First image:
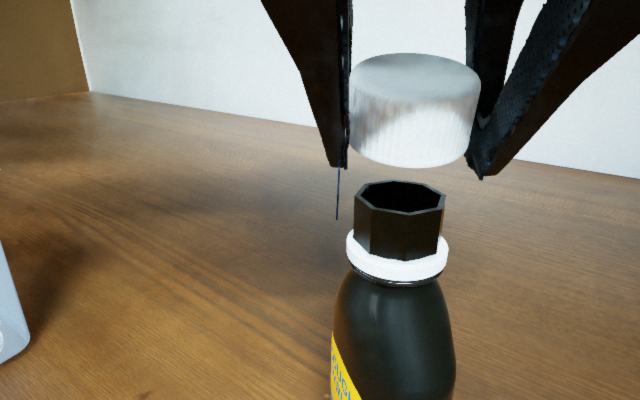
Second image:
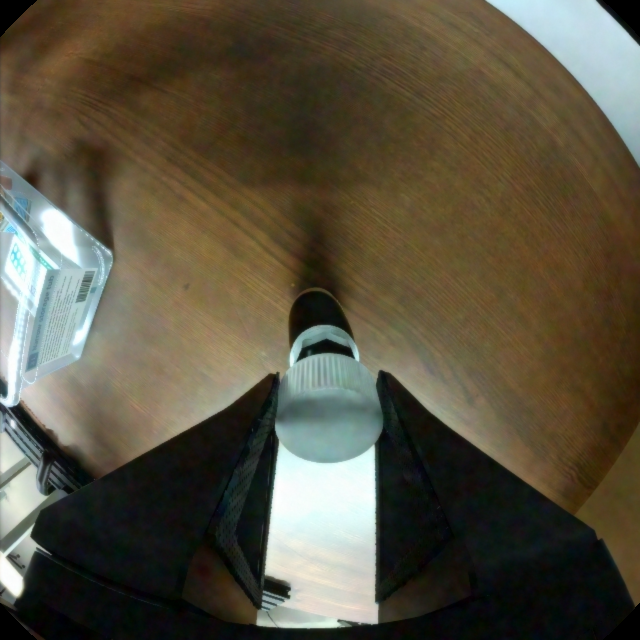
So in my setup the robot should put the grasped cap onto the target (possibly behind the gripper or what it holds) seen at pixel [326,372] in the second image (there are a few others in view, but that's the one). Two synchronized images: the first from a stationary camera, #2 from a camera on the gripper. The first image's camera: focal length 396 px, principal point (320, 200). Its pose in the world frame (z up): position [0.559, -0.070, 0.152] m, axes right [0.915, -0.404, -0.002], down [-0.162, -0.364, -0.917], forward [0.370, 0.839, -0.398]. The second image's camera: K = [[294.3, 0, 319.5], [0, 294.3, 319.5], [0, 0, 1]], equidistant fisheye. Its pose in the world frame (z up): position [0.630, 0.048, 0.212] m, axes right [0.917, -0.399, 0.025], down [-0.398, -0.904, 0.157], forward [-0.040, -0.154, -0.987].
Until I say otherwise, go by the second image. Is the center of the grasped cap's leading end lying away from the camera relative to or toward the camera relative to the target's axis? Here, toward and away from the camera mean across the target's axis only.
Away
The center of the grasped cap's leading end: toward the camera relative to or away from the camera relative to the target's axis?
Away
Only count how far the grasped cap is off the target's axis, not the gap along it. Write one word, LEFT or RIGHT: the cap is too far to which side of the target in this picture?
LEFT
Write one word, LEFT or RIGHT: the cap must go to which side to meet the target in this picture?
RIGHT
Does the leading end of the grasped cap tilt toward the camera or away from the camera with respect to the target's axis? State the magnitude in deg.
Toward, 14 degrees
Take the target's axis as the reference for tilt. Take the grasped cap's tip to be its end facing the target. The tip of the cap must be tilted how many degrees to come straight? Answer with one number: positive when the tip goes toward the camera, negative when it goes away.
-14°
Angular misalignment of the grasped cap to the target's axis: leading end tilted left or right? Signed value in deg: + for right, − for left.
2
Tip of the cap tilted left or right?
Right
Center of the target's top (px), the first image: (400, 195)
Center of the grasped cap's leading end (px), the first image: (405, 135)
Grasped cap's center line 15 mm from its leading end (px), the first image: (413, 78)
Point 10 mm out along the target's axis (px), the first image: (403, 160)
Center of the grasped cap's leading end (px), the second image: (327, 394)
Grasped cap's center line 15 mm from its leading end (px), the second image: (329, 428)
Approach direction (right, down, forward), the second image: [-0.02, -0.16, 0.99]
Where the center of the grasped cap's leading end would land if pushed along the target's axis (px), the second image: (325, 376)
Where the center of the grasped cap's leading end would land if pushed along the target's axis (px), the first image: (400, 197)
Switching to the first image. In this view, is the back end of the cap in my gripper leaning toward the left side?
No
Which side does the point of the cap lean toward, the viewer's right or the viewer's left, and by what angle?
The viewer's left, 3°
